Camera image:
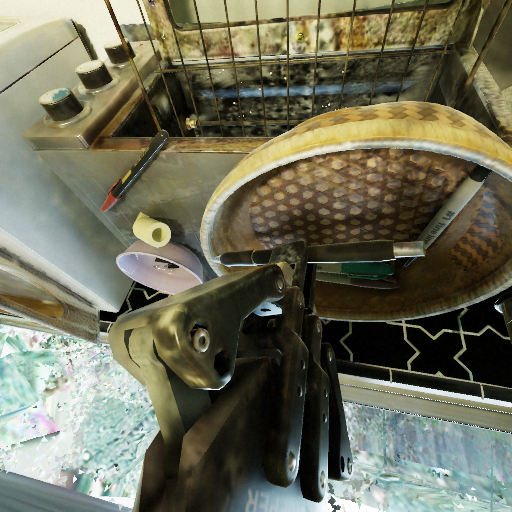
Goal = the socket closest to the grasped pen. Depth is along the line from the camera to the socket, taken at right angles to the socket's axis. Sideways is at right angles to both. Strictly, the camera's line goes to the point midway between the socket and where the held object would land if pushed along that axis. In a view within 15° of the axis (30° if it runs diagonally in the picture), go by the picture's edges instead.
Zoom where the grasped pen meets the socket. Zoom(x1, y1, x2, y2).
zoom(120, 190, 250, 320)
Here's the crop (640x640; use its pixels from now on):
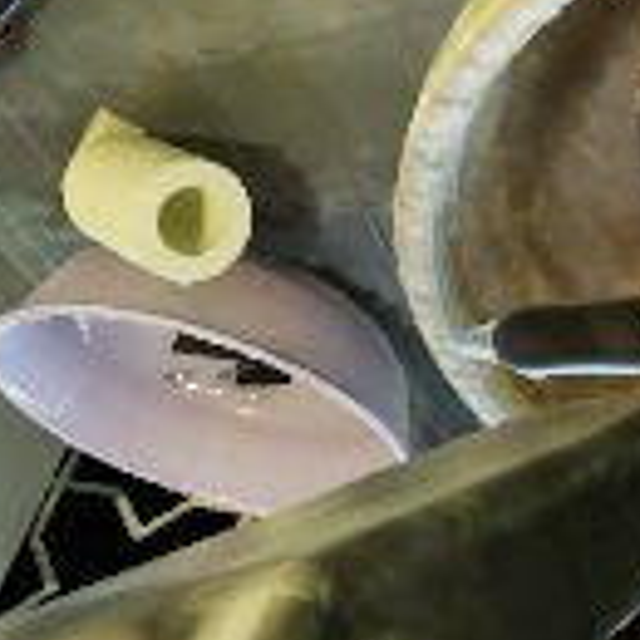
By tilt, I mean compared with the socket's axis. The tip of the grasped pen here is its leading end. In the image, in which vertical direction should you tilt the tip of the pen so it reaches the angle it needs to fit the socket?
Up
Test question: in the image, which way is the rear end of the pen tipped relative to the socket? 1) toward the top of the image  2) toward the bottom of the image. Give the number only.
1
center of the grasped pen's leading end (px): (451, 343)
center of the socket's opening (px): (193, 221)
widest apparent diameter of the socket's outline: 73 px
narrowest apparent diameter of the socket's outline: 69 px
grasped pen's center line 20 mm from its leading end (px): (535, 339)
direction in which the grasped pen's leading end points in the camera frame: [-0.76, 0.04, 0.65]
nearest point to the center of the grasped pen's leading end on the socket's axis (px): (453, 342)
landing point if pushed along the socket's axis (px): (191, 222)
